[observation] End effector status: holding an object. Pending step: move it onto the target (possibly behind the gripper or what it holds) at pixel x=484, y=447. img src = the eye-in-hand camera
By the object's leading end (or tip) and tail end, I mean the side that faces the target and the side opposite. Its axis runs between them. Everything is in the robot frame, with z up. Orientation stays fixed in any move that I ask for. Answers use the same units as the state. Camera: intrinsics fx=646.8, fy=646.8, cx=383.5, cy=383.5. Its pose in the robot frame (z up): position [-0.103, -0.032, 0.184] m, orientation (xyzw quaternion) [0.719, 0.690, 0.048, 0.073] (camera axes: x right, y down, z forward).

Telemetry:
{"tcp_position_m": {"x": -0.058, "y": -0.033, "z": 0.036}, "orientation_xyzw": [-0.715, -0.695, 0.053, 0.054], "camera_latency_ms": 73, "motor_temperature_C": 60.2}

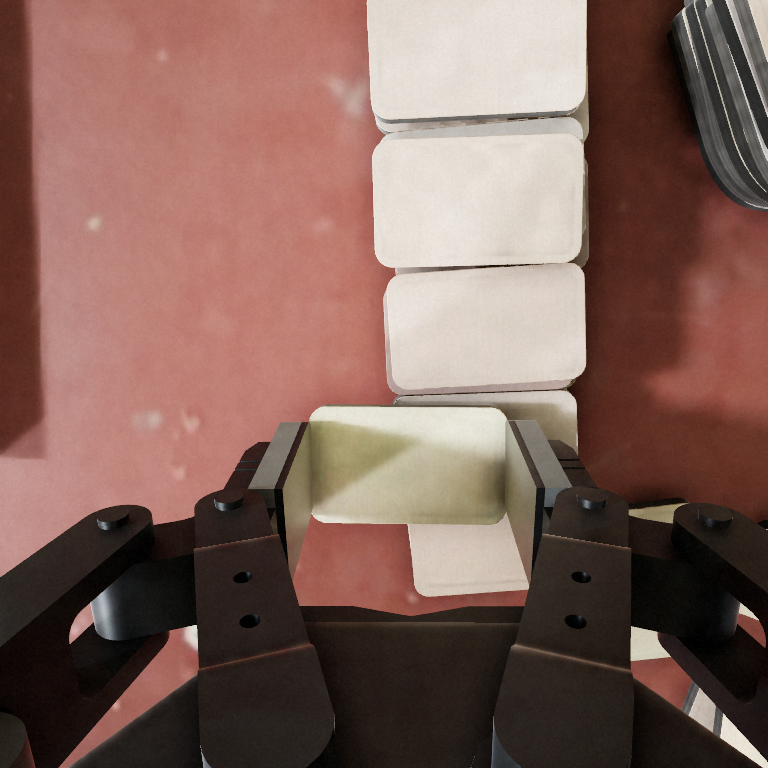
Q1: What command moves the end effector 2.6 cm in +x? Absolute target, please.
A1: {"x": -0.032, "y": -0.033, "z": 0.036}
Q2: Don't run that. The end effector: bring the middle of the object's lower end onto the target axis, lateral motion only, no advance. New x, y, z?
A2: {"x": -0.059, "y": -0.013, "z": 0.036}
